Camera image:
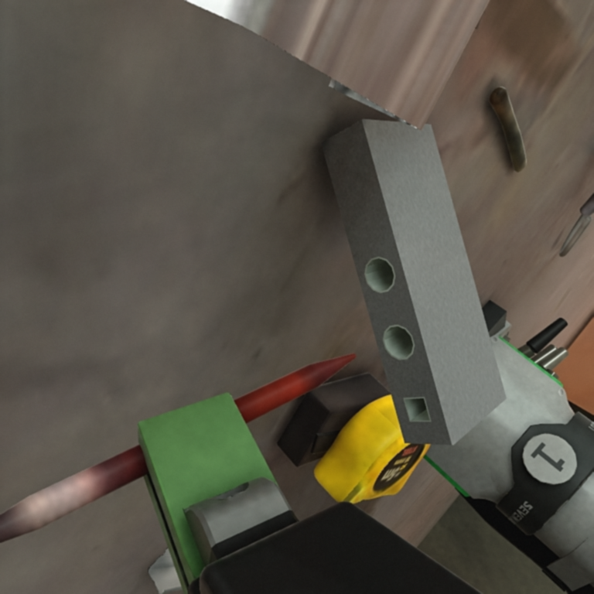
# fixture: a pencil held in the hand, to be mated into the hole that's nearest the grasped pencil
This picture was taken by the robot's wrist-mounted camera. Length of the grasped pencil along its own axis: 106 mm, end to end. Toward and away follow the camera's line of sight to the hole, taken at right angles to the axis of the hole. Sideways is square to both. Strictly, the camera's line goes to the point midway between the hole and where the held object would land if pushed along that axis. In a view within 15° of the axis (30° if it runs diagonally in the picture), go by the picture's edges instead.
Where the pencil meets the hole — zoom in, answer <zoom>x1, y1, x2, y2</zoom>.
<zoom>280, 290, 440, 450</zoom>
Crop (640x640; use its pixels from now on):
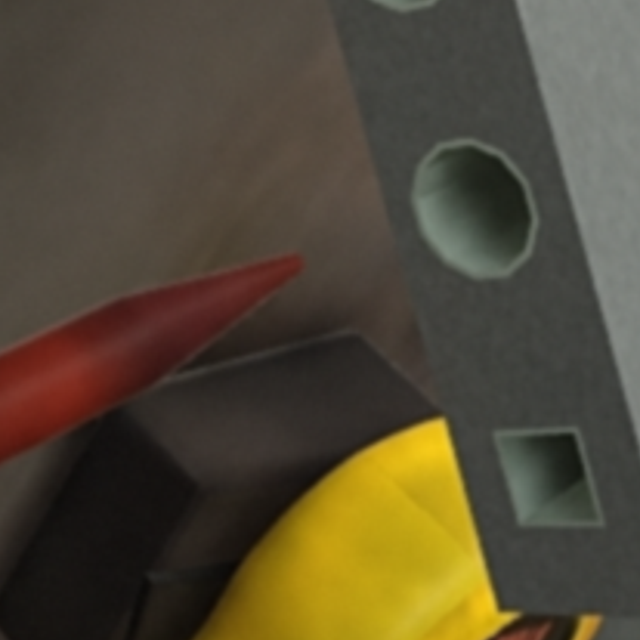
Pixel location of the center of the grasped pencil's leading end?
(302, 259)
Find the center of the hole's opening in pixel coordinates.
(473, 209)
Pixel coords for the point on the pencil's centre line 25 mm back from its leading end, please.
(52, 382)
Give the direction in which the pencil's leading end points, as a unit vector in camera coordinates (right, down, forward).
[0.78, -0.29, 0.55]
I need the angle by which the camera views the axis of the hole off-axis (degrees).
37°
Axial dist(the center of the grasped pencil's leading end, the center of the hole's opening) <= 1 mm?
No
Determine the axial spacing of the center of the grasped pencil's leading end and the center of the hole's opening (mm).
20 mm
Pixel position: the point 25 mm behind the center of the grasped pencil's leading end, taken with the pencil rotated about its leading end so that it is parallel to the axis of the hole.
(86, 360)
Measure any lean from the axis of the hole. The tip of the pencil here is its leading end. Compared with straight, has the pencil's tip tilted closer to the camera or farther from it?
Closer to the camera.
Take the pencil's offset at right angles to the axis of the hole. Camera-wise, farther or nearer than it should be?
Farther
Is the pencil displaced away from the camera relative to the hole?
Yes
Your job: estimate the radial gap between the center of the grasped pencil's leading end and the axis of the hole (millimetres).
3 mm
